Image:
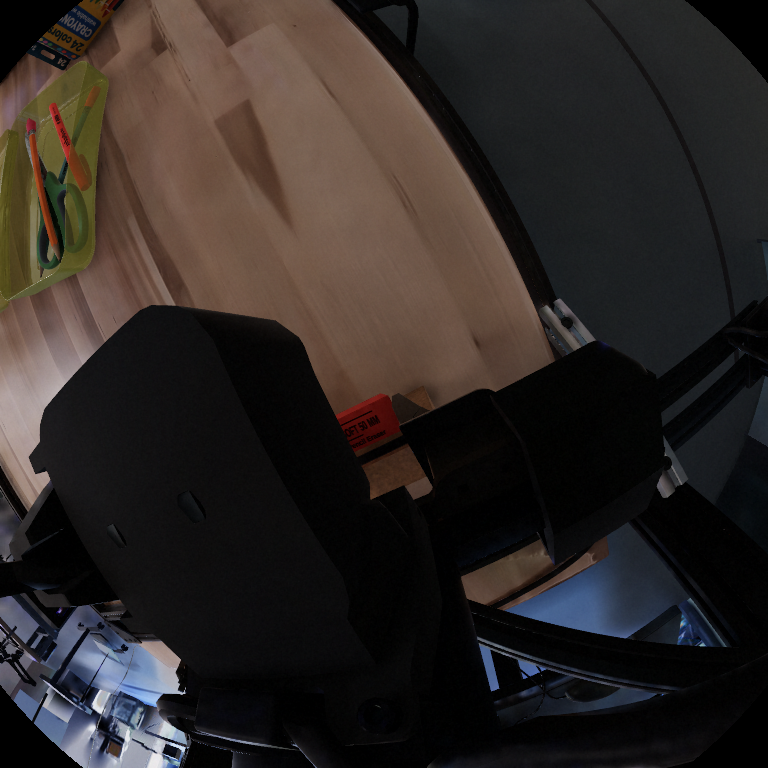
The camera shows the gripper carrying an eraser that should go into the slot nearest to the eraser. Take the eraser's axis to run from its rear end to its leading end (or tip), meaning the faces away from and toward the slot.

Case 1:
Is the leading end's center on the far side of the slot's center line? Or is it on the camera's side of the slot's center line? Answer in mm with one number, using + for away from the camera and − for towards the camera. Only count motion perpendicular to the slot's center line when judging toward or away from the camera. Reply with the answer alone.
-0.1

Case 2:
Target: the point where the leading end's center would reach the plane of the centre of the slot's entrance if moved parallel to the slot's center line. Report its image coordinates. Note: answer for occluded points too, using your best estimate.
(373, 454)

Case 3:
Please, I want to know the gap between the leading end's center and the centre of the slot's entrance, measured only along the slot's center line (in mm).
7.4

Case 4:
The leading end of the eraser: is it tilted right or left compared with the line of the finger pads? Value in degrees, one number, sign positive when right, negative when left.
0

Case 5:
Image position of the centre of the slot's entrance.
(373, 454)

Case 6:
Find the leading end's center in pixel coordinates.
(366, 443)

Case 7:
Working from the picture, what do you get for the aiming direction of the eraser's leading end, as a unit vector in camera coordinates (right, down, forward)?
[0.45, 0.83, 0.33]

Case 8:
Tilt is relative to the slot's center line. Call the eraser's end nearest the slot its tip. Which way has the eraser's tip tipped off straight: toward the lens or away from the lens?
Away from the lens, by 5°.

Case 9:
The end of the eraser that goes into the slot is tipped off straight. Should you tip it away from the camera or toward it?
toward

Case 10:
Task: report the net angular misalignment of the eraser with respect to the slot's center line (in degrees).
5
